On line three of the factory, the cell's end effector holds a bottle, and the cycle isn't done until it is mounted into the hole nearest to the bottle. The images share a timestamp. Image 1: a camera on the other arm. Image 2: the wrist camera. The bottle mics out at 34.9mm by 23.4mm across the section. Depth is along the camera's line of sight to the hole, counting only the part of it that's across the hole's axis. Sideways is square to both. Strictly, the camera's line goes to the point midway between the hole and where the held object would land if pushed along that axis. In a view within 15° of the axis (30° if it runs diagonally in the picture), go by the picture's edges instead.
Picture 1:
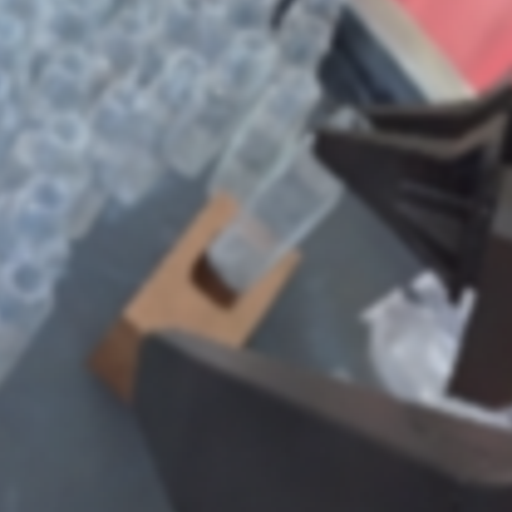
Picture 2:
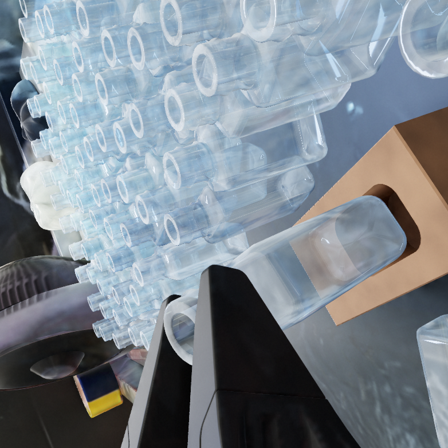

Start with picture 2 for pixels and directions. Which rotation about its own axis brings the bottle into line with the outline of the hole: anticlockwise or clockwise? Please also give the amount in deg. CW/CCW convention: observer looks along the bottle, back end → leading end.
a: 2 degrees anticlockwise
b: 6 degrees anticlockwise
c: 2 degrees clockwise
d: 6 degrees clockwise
a
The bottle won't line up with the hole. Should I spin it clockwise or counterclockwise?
Spin it 2° counterclockwise.
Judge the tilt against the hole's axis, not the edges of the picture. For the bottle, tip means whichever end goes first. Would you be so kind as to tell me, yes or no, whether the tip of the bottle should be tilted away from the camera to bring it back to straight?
No
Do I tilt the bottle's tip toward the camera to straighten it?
Yes.
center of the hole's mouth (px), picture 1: (227,268)
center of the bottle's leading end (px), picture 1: (234,260)
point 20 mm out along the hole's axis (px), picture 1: (248,243)
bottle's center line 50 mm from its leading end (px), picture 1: (309,181)
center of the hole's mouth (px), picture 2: (373,232)
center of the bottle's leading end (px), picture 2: (357,239)
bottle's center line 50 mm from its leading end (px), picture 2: (266,290)
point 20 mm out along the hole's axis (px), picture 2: (329,252)
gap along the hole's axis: 0.71 cm
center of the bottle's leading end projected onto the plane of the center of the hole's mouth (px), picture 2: (372,233)
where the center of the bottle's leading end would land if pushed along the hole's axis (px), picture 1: (227,268)
